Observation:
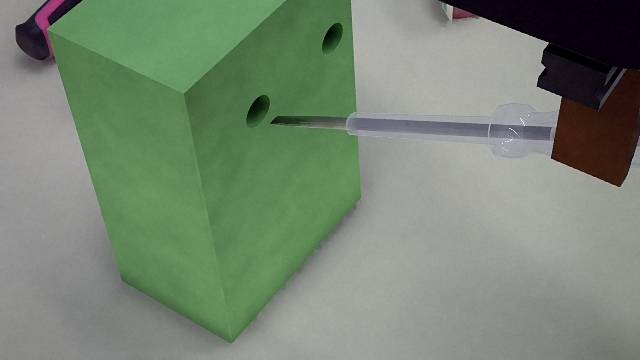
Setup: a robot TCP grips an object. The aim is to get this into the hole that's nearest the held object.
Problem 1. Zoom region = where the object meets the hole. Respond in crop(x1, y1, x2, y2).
crop(240, 50, 390, 200)
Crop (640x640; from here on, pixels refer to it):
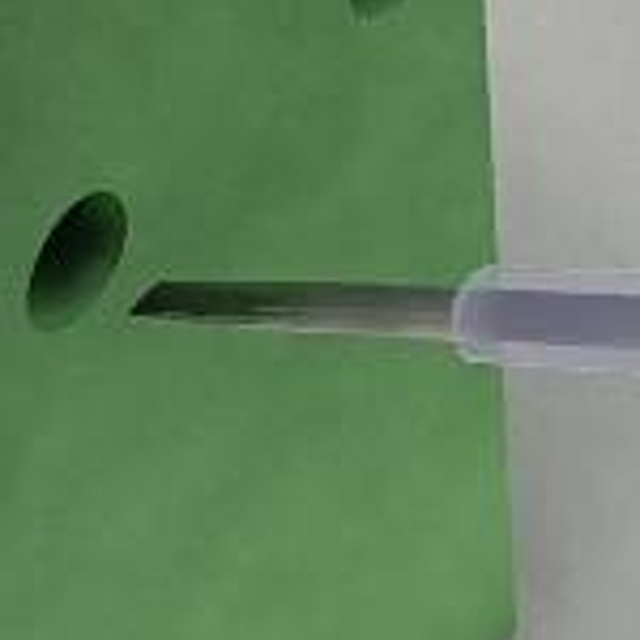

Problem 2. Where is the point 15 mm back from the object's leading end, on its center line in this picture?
[361, 308]

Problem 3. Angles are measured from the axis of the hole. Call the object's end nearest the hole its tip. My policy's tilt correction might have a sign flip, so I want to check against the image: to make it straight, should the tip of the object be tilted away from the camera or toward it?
The tip should be tilted toward the camera.

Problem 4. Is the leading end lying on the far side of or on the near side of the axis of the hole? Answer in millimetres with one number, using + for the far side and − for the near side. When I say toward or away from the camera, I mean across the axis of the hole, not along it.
-0.1

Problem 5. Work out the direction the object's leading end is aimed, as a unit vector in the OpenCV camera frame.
[-0.78, -0.07, 0.63]

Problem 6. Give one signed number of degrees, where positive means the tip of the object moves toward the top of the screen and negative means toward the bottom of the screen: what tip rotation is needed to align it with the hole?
16

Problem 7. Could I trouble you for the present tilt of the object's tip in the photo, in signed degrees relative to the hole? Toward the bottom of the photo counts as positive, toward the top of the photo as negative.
+16°

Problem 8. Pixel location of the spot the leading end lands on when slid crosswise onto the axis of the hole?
[147, 296]

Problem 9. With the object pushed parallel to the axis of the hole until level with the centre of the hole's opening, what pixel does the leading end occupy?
[75, 265]

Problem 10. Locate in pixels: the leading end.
[145, 297]
